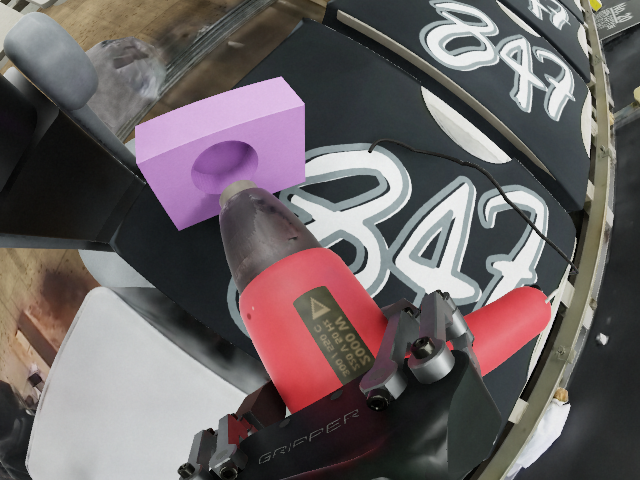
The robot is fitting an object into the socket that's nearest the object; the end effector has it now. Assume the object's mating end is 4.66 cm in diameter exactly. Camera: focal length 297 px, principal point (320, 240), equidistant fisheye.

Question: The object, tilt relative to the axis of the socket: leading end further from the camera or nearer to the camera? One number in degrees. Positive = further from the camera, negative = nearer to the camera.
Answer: 1

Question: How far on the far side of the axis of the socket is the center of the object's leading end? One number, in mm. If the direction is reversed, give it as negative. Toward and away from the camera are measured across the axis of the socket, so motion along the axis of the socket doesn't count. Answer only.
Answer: 17.3

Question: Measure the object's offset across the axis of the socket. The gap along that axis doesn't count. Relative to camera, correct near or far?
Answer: Near

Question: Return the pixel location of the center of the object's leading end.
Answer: (238, 195)

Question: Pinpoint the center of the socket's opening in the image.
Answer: (225, 169)

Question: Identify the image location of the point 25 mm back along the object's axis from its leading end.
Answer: (251, 218)

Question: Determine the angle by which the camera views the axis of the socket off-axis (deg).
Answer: 44

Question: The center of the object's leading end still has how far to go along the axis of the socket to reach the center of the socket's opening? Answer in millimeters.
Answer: 14.5 mm

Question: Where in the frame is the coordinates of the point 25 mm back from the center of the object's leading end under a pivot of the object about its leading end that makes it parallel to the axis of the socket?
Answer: (248, 220)

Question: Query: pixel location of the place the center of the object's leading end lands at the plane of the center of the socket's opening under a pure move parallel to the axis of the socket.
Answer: (233, 182)
